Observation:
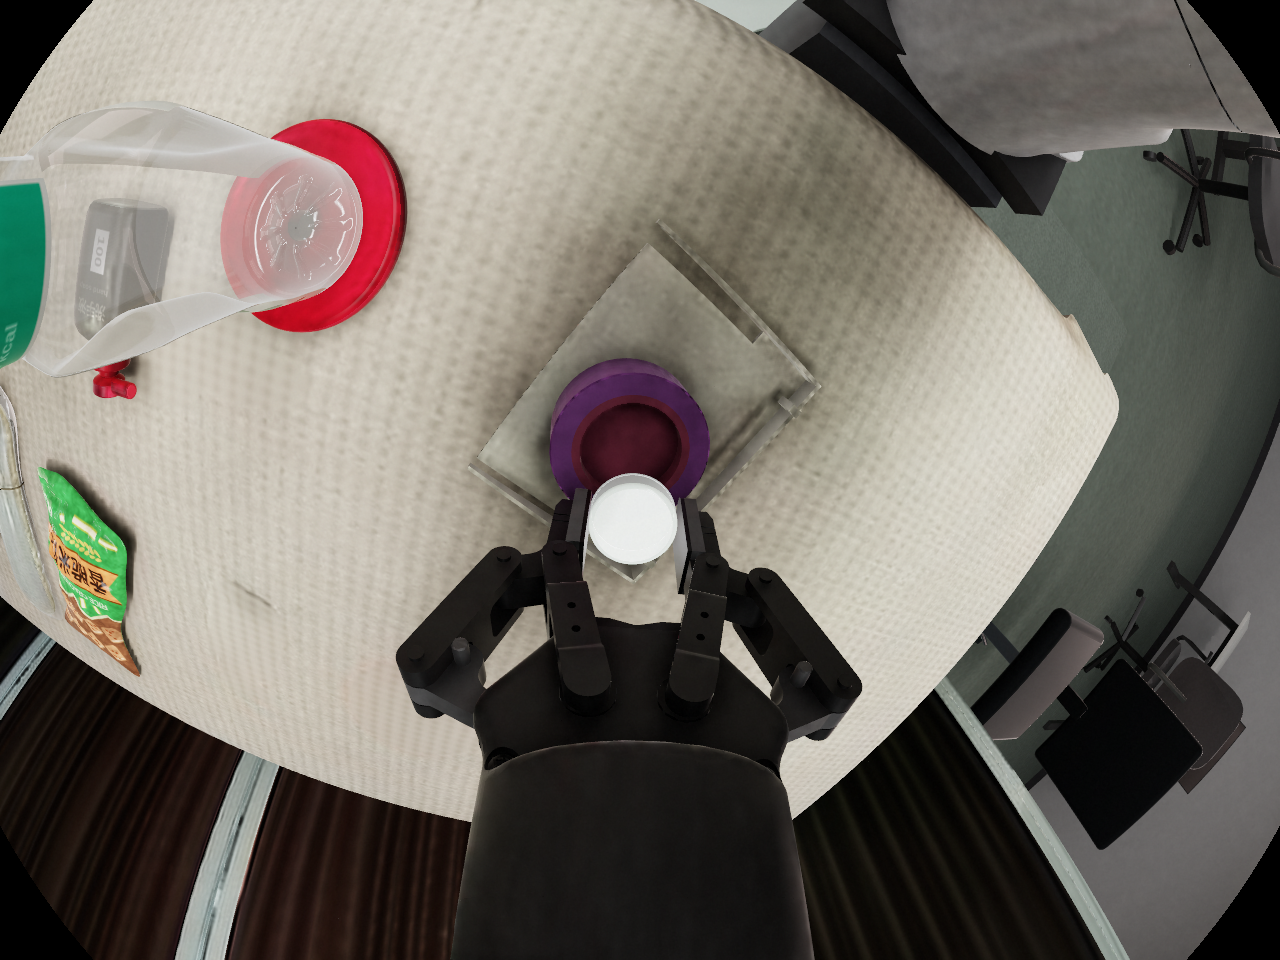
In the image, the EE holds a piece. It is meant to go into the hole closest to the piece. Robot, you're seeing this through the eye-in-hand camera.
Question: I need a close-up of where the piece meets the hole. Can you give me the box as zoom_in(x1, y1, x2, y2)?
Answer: zoom_in(450, 370, 740, 660)
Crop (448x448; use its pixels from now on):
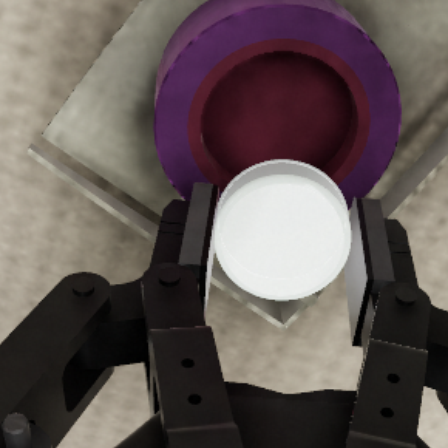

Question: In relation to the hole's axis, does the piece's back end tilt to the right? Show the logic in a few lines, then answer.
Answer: Leading end at (282, 222)
10 mm back along its center line: (282, 237)
If it were straight, that would be at (286, 240)
The difference has a component of 3.1 px to the left
At about 3.72 px/mm, that's 3.1 / 3.72 = 0.8 mm
Its back end leans asin(0.8 / 10) = 5° that way, so its leading end points to the right
=> No

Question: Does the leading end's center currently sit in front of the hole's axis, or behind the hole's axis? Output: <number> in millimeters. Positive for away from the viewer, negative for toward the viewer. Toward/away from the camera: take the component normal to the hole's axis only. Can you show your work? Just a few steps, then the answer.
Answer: Leading end at (282, 222), hole at (280, 127)
Gap along the axis ≈ 4.5 mm
Pushed straight in, it lands at (280, 214)
Its miss has a component of 83.9 px away from the viewer
Scale that way ≈ 3.2 px/mm
Offset = 83.9 / 3.2 = 26.2 mm
=> 26.2

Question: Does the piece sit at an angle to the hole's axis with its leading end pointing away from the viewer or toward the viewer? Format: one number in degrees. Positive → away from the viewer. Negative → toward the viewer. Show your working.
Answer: If it were straight, the piece would be seen about 31° from end-on
It's seen about 23° from end-on
Its back end leans 31 - 23 = 8° toward the viewer, so its leading end points away from the viewer
=> 8

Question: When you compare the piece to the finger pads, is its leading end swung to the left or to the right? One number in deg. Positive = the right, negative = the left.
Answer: 0
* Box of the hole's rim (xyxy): [200, 51, 357, 197]
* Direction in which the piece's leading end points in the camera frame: [-0.02, -0.33, 0.94]
